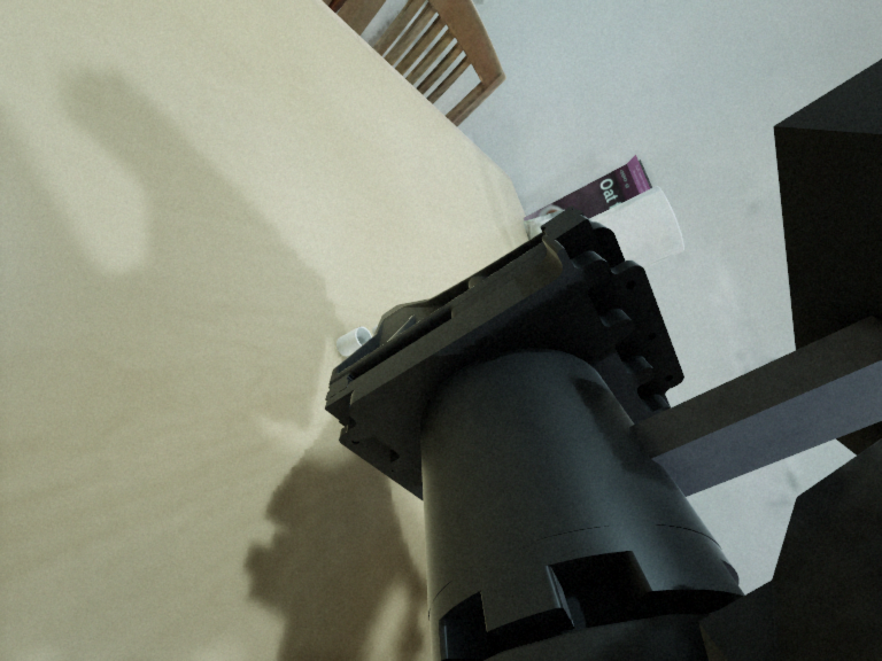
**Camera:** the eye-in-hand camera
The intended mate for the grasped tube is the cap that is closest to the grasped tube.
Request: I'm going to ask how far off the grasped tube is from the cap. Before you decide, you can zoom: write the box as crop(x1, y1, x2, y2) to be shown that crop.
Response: crop(300, 280, 420, 400)
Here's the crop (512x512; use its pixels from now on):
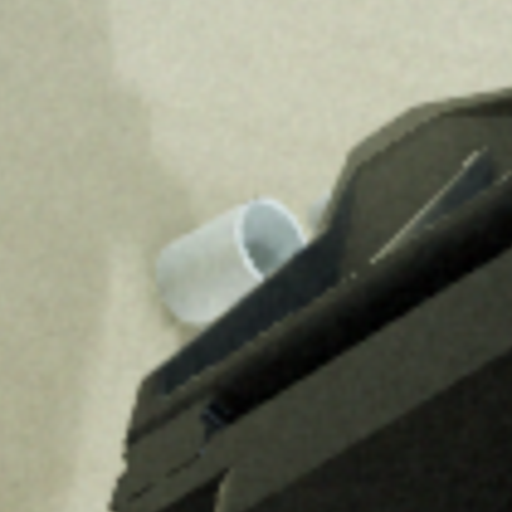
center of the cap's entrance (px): [273, 243]
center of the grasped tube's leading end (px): [322, 221]
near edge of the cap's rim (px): [247, 255]
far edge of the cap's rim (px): [298, 232]
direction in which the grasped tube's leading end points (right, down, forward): [-0.82, 0.20, 0.54]
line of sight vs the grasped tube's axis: 47°
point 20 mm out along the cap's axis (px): [372, 198]
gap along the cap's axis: 15.5 mm
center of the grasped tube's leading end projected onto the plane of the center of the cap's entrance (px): [245, 256]

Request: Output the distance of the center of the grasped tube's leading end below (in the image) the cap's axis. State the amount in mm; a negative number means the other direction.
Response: 0.0

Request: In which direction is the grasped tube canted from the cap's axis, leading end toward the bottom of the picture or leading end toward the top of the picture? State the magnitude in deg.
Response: up, 6°

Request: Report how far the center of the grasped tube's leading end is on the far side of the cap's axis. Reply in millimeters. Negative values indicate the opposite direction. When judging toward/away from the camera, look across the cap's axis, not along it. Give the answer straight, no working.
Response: -6.9

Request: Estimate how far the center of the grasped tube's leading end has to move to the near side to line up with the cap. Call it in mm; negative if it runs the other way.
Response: -6.9
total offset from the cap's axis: 6.9 mm
